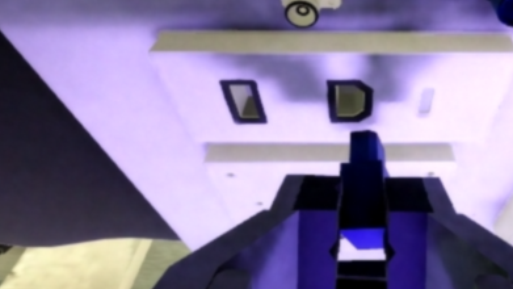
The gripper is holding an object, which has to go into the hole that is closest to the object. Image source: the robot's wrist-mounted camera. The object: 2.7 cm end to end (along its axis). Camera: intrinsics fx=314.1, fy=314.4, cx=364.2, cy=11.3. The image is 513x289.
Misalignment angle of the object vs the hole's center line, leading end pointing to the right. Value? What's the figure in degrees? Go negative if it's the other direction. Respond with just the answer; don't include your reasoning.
+1.1

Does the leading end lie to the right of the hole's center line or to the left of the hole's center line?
right

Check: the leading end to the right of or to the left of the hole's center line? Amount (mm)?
6 mm right

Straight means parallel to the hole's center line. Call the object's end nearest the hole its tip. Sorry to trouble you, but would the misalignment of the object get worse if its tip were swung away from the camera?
No

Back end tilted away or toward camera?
away

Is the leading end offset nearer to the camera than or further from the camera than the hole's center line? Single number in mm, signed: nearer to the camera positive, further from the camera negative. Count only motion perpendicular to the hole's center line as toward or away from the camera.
-5

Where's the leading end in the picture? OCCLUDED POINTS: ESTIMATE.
(368, 142)

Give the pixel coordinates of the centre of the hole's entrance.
(350, 102)

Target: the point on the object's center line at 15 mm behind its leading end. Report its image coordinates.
(369, 191)

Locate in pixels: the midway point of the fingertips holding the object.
(362, 198)

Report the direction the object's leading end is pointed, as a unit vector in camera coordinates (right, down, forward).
[0.01, -0.67, 0.74]

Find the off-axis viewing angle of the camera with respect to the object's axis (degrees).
64.5

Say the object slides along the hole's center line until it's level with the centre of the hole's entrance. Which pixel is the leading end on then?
(368, 110)
